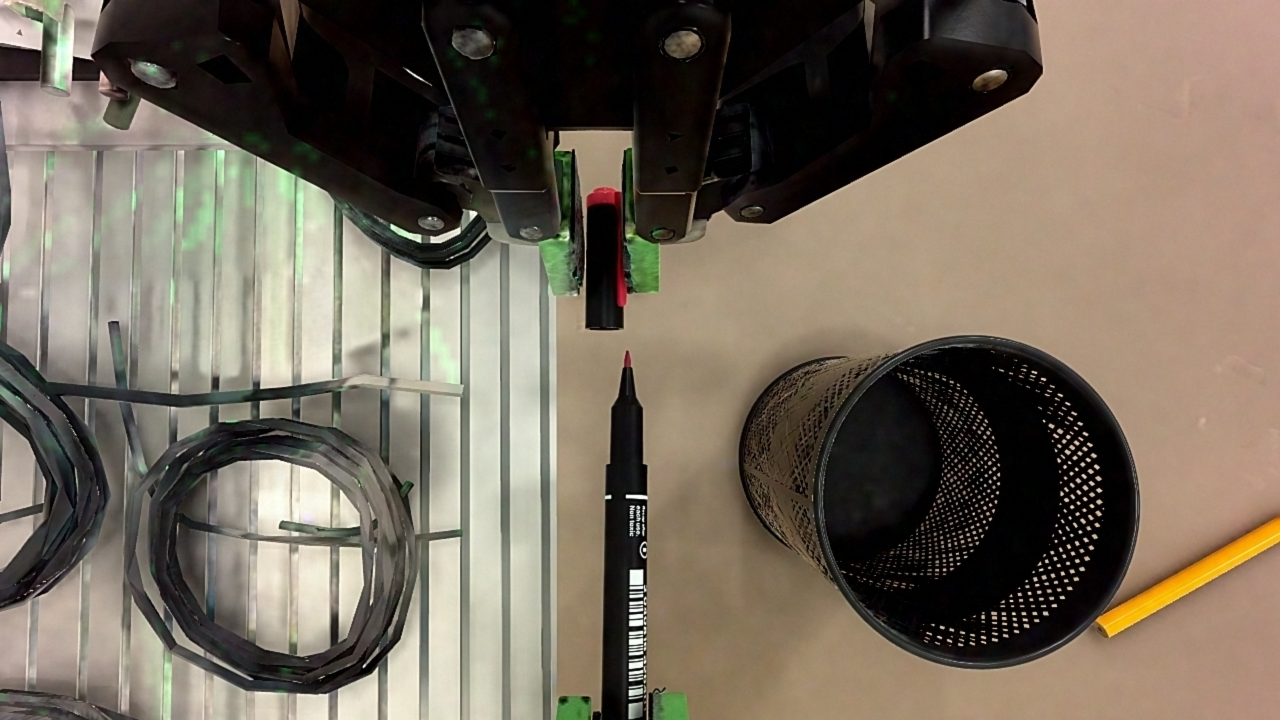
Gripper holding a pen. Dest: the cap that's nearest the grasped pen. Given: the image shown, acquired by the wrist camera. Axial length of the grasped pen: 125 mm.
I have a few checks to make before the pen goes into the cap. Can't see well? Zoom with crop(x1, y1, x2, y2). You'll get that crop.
crop(550, 310, 690, 450)
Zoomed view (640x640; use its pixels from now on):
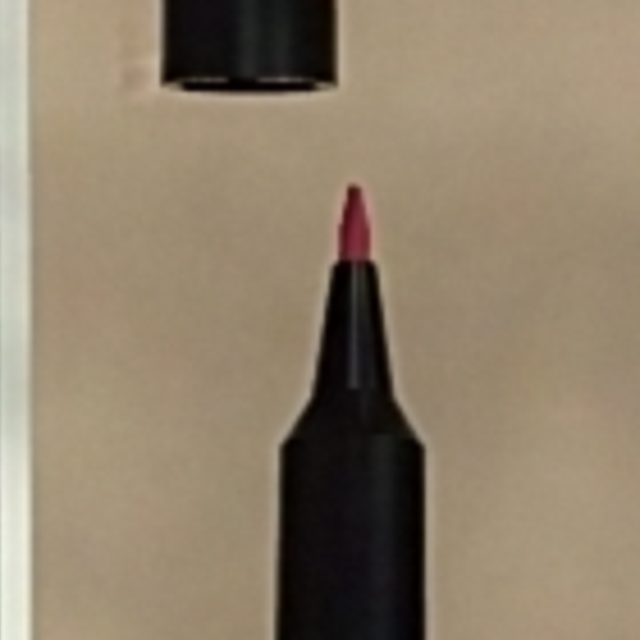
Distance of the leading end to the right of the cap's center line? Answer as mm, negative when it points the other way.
6.4
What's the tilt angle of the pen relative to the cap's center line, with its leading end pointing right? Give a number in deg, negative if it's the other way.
0.7
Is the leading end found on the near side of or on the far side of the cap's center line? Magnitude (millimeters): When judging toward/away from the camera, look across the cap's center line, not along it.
Can't tell exactly from this view: somewhere between 12.0 mm to the near side and 1.0 mm to the far side. I'd look again from closer, or from another side.
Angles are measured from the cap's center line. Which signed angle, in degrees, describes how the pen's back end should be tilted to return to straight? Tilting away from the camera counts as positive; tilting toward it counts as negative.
+13.8°
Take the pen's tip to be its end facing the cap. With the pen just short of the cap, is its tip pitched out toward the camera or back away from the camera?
Back away from the camera
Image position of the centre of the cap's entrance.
(249, 86)
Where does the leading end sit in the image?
(355, 183)
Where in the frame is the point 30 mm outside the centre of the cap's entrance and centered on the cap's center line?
(247, 582)
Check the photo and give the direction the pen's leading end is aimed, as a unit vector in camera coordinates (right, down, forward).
[0.00, -0.96, 0.28]
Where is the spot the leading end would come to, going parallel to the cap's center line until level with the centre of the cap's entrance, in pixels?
(355, 80)
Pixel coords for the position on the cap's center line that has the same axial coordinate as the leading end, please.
(248, 187)
